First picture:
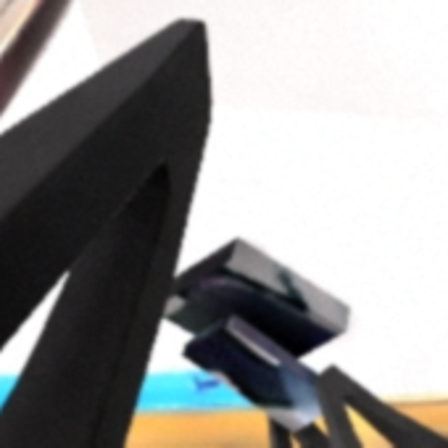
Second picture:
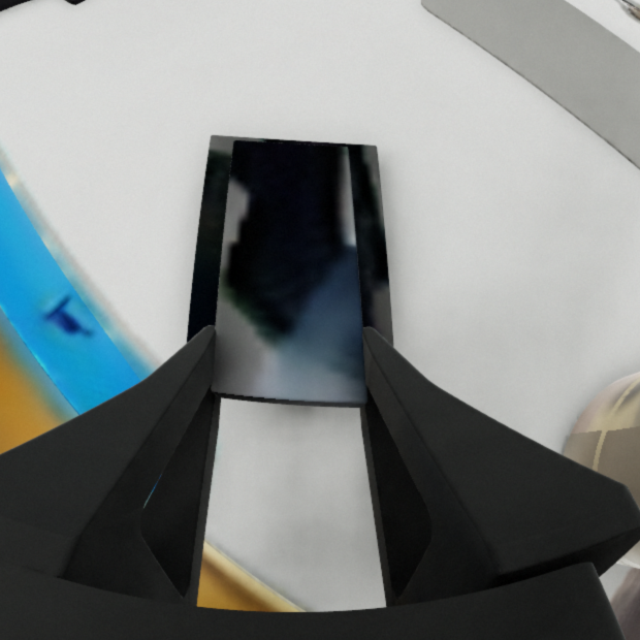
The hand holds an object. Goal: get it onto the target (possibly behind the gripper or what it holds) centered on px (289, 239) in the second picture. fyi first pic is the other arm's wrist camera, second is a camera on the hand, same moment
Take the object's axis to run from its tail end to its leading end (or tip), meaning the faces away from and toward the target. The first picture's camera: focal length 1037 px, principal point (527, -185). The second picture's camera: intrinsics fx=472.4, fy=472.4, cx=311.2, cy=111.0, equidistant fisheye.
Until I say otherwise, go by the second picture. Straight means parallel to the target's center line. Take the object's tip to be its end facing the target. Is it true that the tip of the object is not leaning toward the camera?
No

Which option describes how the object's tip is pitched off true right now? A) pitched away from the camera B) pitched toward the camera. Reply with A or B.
B

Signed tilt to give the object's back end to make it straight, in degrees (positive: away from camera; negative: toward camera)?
-6°

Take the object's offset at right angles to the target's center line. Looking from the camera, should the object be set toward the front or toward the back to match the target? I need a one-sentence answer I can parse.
It should be set toward the back.

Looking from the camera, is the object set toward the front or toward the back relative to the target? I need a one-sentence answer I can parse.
It is set toward the front.
